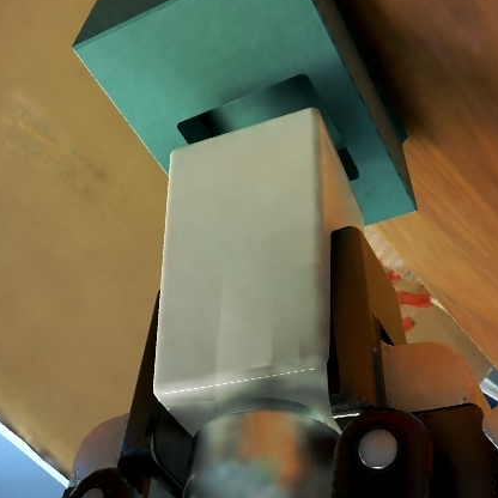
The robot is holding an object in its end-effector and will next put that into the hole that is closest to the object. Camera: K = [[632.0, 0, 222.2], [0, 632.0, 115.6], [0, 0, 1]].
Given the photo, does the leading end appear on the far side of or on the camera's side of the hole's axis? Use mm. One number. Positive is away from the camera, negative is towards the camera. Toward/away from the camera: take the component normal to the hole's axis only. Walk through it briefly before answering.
Leading end at [269, 181], hole at [269, 151]
Gap along the axis ≈ 17.8 mm
Pushed straight in, it lands at [270, 135]
Its miss has a component of 16.1 px towards the camera
Scale that way ≈ 3.05 px/mm
Offset = 16.1 / 3.05 = 5.3 mm
=> -5.3
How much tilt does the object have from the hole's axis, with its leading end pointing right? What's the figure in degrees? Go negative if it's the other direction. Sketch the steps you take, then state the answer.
Leading end at [269, 181]
50 mm back along its center line: [269, 383]
If it were straight, that would be at [264, 379]
The difference has a component of 4.8 px right
At about 5.93 px/mm, that's 4.8 / 5.93 = 0.8 mm
Its back end leans asin(0.8 / 50) = 1° that way, so its leading end points left
=> -1
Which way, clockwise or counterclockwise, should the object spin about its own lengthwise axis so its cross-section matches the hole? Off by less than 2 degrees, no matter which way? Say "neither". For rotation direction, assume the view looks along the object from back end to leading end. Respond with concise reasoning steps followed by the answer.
Across its leading end, its midline runs from [201, 200] to [342, 161]
Matched to the hole, that would run from [204, 204] to [340, 157]
So it's rolled about 5° clockwise
=> counterclockwise
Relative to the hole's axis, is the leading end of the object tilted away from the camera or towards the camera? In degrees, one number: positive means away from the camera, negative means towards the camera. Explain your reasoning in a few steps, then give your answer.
Leading end at [269, 181]
50 mm back along its center line: [269, 383]
If it were straight, that would be at [264, 379]
The difference has a component of 3.6 px away from the camera
At about 3.35 px/mm, that's 3.6 / 3.35 = 1.1 mm
Its back end leans asin(1.1 / 50) = 1° that way, so its leading end points towards the camera
=> -1
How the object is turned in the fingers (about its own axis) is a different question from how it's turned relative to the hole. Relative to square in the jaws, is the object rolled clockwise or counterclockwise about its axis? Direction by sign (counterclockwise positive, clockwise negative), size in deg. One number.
-6
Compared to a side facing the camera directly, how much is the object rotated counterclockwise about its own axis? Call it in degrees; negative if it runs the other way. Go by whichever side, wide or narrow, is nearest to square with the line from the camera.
21
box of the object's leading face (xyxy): [168, 102, 364, 246]
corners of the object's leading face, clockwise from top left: [168, 148], [317, 102], [364, 213], [230, 246]
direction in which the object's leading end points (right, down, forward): [0.06, -0.60, 0.80]
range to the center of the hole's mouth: 16.5 cm
